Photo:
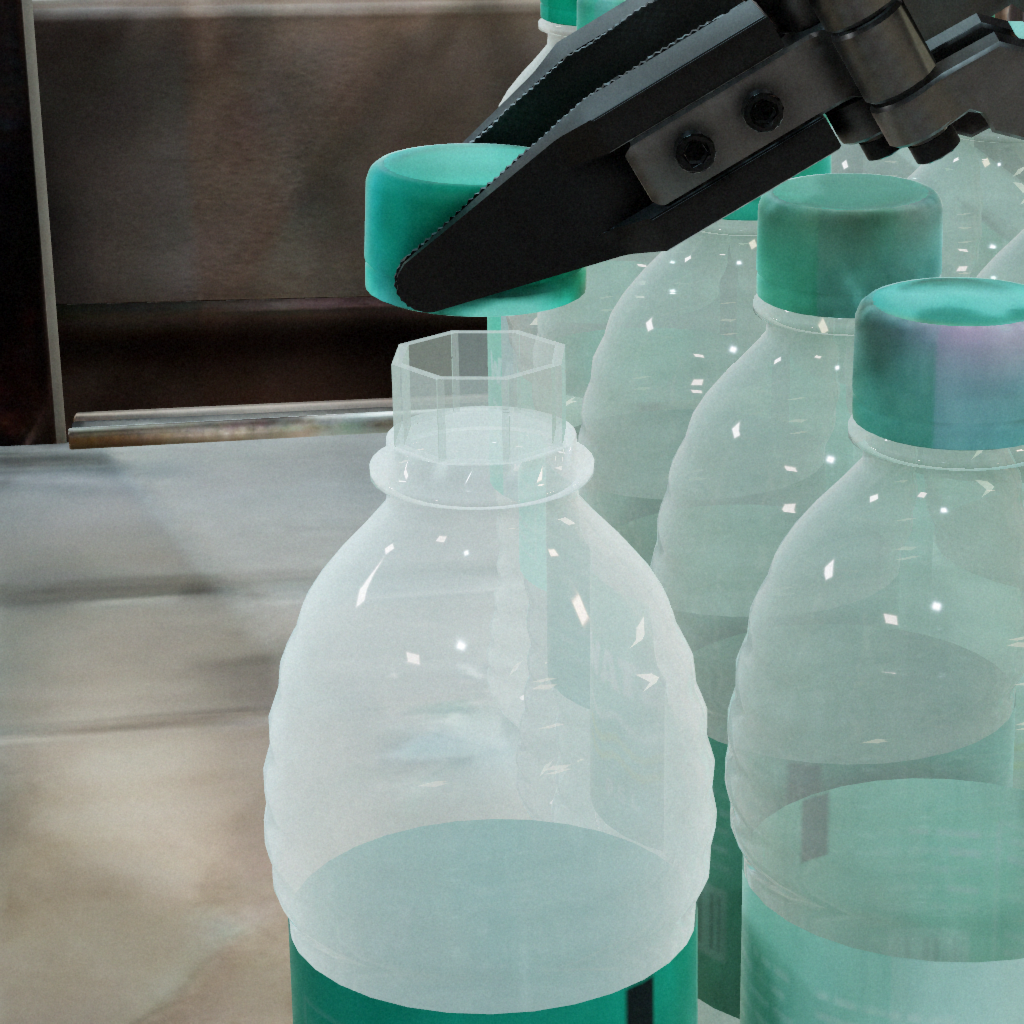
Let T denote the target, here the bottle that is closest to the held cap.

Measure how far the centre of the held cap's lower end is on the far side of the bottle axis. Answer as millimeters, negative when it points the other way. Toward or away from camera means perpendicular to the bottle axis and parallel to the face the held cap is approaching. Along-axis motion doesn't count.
0.9
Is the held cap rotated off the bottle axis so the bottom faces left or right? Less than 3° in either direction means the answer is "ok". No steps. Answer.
ok
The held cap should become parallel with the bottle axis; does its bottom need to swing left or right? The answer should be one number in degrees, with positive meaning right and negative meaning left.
2
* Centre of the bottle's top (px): (479, 353)
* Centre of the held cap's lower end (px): (475, 288)
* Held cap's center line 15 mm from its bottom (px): (476, 182)
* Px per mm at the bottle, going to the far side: 2.0
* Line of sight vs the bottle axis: 73°
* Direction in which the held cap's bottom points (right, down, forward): [-0.02, 0.94, 0.34]
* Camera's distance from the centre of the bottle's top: 39.9 cm
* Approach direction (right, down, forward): [0.02, 0.94, 0.34]
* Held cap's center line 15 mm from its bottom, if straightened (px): (473, 182)
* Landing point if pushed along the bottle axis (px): (477, 352)
